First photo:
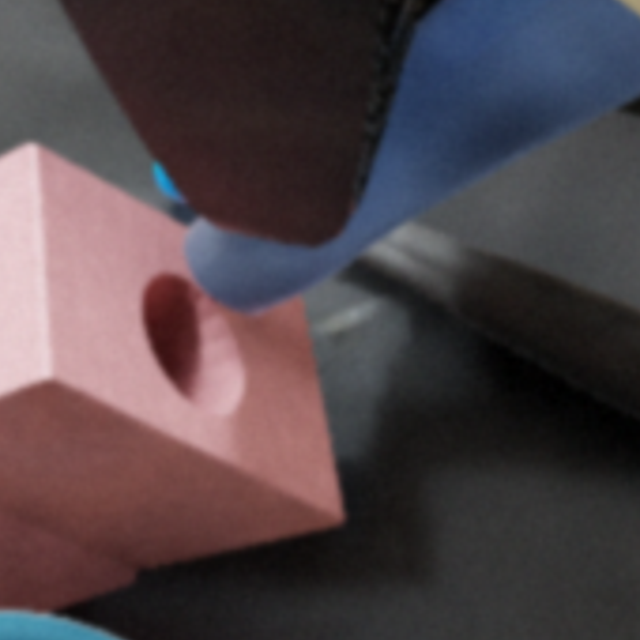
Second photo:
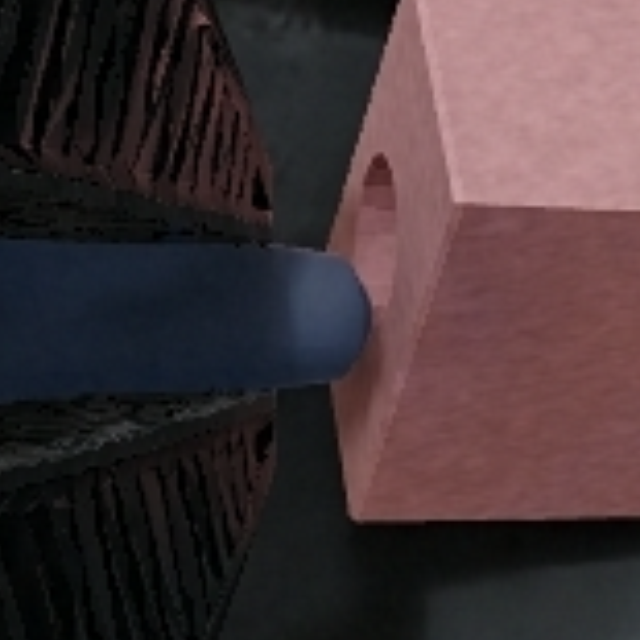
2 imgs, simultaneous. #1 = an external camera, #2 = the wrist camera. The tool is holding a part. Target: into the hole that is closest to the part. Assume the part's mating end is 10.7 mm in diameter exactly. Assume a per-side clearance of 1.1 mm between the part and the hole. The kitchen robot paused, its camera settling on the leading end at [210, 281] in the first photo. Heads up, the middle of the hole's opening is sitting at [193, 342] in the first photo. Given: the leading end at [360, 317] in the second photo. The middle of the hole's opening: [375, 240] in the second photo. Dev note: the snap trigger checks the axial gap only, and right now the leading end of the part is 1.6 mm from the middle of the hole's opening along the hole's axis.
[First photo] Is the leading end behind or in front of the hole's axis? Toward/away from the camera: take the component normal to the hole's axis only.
Behind
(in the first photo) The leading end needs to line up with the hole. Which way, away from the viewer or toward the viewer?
Toward
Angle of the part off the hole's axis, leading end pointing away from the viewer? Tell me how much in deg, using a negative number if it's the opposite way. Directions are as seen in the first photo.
3
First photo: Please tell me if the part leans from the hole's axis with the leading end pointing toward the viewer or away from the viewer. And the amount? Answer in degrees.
Away, 3°
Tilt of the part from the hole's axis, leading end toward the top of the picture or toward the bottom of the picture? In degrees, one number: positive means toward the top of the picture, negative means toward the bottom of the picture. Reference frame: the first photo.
-12
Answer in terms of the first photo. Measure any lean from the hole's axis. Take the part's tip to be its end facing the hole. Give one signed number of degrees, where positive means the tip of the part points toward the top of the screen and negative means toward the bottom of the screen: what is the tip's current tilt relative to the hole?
-12
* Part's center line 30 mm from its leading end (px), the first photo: [473, 88]
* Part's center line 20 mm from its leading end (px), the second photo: [80, 316]
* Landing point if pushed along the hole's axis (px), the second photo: [382, 318]
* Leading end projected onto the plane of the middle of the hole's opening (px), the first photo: [196, 286]
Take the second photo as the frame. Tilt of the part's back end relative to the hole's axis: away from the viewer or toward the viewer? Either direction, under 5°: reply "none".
Toward
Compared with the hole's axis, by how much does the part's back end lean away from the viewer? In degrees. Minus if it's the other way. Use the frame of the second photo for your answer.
-12
